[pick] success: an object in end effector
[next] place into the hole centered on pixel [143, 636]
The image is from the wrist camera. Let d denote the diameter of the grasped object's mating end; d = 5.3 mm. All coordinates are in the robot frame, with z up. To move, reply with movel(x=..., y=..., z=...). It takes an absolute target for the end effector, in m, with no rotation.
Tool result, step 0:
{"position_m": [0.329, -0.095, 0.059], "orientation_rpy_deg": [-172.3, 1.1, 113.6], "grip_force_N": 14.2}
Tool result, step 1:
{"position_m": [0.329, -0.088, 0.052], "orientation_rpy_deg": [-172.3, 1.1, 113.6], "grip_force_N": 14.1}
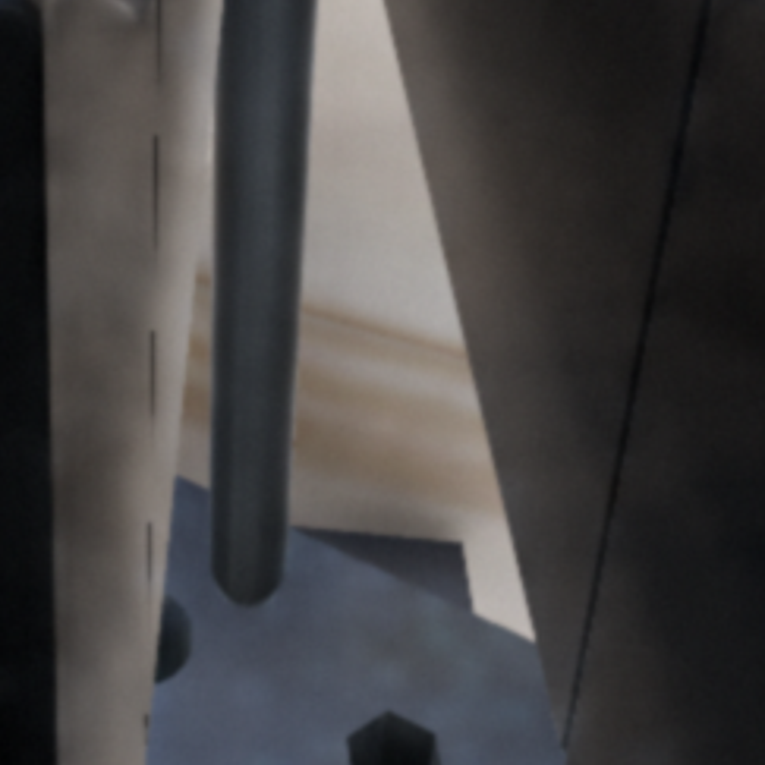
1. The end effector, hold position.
movel(x=0.329, y=-0.088, z=0.052)

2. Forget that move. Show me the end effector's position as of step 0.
[0.329, -0.095, 0.059]
